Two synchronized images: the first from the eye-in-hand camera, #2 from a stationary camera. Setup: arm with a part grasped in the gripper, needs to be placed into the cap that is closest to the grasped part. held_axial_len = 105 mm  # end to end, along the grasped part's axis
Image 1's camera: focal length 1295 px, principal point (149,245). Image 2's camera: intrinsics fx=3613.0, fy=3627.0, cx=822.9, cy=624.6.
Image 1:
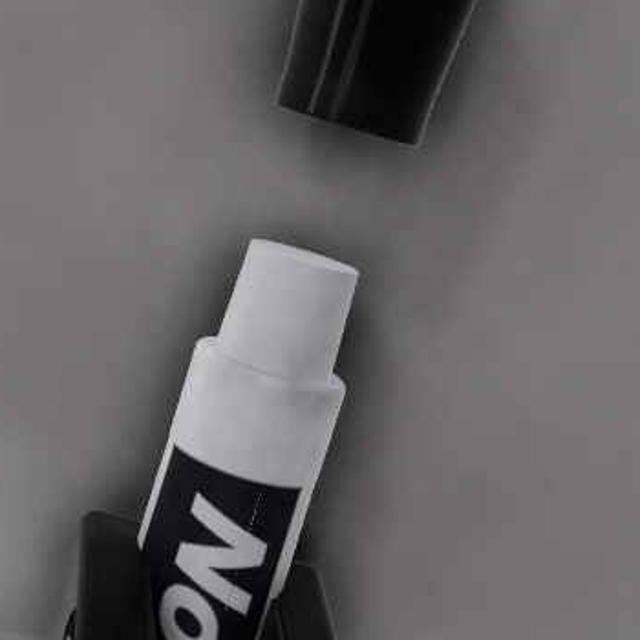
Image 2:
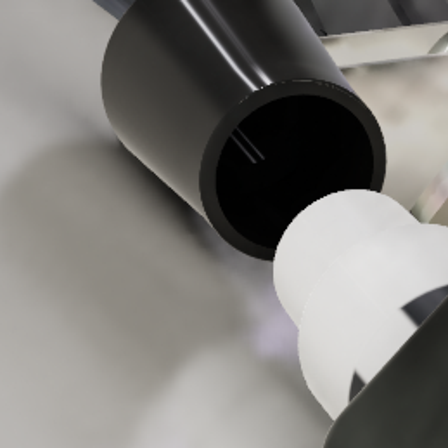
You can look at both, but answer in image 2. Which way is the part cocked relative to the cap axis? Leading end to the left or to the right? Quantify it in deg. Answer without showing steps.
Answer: 0°
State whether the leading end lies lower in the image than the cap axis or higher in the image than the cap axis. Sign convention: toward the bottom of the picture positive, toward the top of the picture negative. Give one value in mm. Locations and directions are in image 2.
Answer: +1
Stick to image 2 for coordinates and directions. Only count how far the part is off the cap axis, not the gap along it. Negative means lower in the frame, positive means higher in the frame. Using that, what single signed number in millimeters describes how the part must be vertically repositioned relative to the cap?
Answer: +1 mm
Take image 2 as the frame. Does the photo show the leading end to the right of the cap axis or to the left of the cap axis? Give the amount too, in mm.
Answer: left, 1 mm
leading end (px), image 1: (305,256)
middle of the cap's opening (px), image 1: (345,126)
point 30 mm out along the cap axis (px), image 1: (261,393)
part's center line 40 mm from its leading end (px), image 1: (199,596)
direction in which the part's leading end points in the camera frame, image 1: [0.28, -0.95, -0.13]
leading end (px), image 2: (347,262)
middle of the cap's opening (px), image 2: (295,173)
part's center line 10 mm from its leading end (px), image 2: (394,315)
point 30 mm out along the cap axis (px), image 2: (429,327)
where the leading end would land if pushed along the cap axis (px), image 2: (286,190)
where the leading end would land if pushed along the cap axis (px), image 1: (345,126)
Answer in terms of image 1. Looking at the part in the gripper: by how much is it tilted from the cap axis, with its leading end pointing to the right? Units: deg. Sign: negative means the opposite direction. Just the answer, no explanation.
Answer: 0
